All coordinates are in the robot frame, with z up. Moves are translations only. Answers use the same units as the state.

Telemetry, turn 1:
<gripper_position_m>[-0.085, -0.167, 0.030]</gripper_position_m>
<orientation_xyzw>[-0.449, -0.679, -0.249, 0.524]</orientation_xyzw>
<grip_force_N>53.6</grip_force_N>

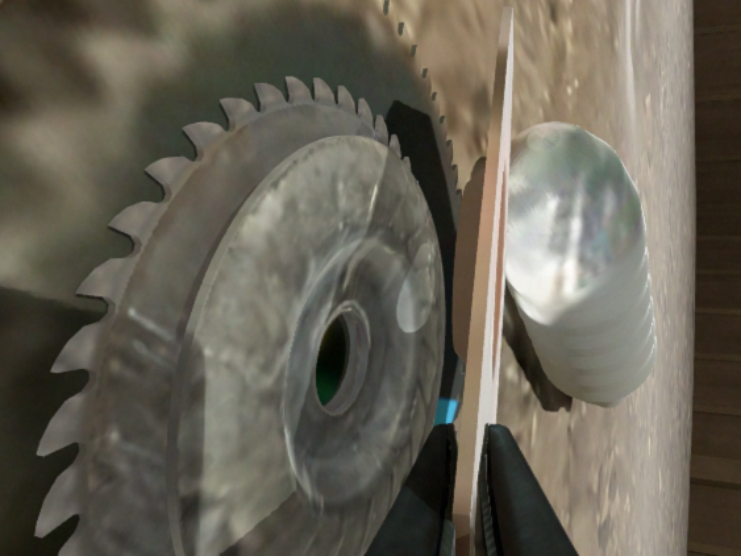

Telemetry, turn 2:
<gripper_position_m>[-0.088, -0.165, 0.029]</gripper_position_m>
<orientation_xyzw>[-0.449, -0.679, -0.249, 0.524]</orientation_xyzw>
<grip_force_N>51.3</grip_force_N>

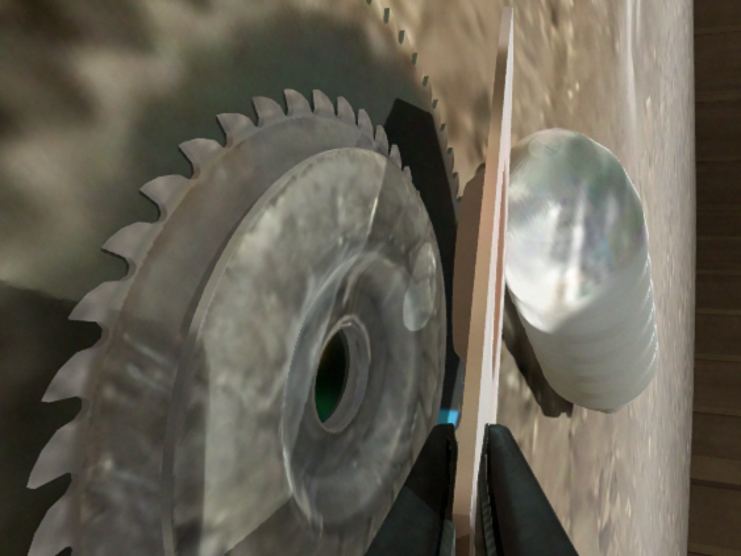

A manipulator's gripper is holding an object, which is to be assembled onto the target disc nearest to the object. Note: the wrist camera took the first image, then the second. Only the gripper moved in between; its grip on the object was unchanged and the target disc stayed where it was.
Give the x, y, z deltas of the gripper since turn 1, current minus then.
[-0.003, 0.002, -0.001]
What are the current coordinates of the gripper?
[-0.088, -0.165, 0.029]
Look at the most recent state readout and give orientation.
[-0.449, -0.679, -0.249, 0.524]
